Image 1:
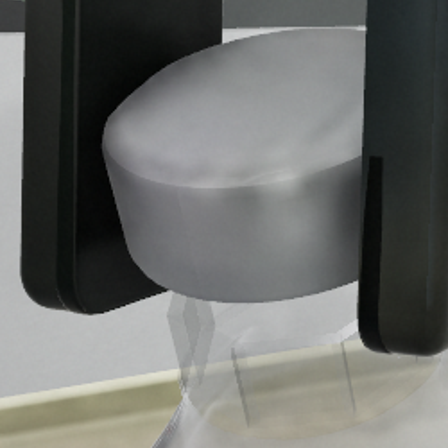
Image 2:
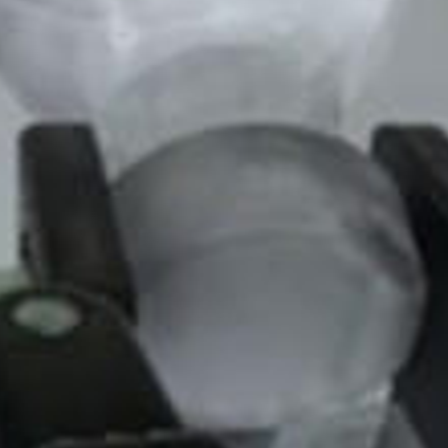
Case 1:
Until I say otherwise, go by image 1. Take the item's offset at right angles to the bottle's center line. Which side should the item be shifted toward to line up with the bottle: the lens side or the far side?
the lens side
